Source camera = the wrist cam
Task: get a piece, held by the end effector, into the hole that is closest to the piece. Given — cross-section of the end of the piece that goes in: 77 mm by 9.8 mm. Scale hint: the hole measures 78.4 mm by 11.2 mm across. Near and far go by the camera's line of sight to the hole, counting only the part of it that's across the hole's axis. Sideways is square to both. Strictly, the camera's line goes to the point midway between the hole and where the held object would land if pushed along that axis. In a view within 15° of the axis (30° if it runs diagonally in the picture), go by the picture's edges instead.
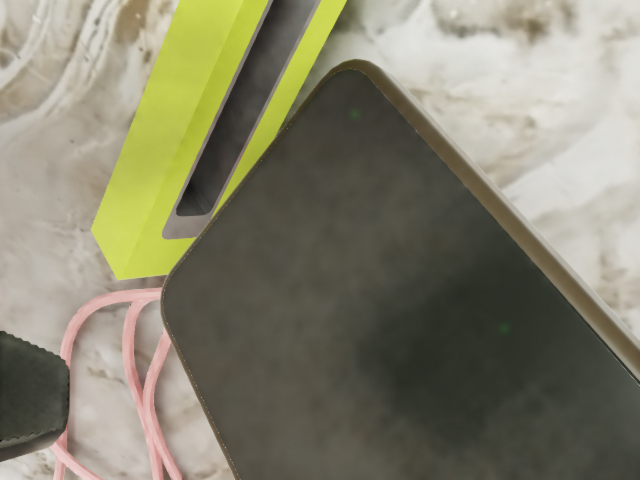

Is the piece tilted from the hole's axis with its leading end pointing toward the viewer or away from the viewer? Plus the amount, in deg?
away, 5°

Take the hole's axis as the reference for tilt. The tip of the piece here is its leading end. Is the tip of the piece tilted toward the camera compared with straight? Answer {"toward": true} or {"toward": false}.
{"toward": false}

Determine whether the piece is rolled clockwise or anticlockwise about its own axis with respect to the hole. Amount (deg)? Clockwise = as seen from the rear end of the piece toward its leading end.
clockwise, 14°

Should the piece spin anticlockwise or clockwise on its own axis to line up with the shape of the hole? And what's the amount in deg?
anticlockwise, 14°

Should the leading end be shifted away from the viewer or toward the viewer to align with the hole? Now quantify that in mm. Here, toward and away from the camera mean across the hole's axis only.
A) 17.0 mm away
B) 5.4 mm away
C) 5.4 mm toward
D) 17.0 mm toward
C

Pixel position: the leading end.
[254, 181]

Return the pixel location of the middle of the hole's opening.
[251, 91]

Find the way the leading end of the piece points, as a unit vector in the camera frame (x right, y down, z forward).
[-0.47, -0.69, 0.55]

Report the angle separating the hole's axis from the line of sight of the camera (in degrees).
49°

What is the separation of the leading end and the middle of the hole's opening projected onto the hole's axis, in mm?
16.6 mm

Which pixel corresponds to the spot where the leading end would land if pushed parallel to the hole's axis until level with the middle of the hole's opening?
[220, 134]
